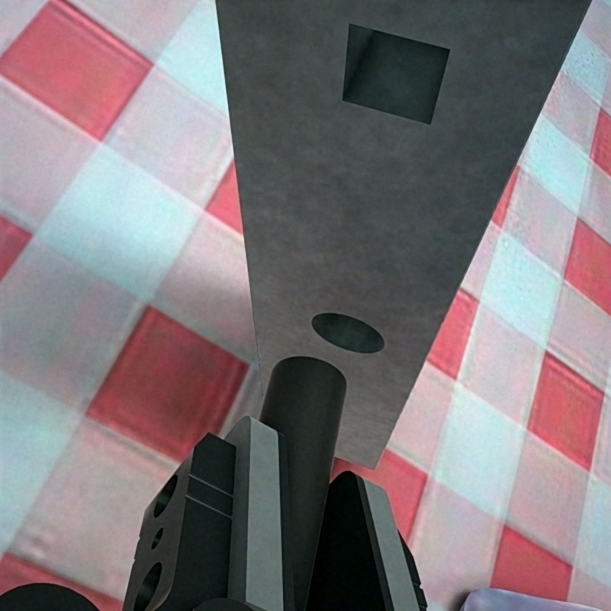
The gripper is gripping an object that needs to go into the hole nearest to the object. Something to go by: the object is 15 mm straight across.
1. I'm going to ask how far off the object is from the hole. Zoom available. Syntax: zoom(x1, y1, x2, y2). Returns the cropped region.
zoom(150, 230, 440, 520)
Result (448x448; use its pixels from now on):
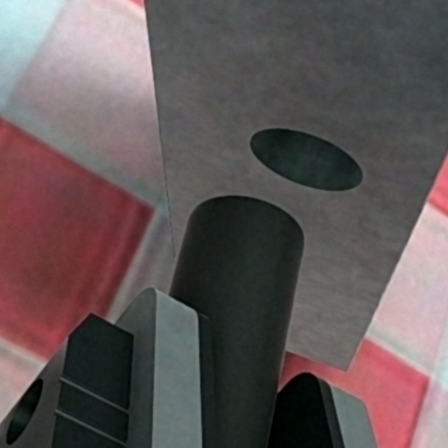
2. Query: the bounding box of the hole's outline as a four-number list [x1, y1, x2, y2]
[249, 128, 362, 191]
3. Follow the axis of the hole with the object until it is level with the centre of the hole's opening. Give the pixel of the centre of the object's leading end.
[282, 138]
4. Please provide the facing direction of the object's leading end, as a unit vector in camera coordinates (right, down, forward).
[0.18, -0.72, 0.67]
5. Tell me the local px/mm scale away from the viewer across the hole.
3.2
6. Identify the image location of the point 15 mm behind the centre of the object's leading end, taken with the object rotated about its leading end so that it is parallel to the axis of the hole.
[203, 345]
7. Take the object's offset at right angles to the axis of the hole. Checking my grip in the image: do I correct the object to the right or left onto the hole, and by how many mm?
Right, 4 mm
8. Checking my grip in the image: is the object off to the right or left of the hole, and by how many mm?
Left, 4 mm
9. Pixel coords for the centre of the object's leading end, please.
[245, 233]
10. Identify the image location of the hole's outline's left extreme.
[250, 140]
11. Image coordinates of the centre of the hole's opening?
[305, 160]
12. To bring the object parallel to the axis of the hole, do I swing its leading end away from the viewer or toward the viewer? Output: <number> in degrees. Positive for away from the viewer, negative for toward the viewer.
-16
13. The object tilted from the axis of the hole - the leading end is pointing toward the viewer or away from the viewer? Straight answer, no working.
Away
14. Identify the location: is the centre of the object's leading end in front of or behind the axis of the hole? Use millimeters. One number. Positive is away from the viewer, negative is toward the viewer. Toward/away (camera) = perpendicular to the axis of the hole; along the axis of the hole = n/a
-4
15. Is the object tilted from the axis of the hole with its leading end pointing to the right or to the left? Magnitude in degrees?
Left, 7 deg
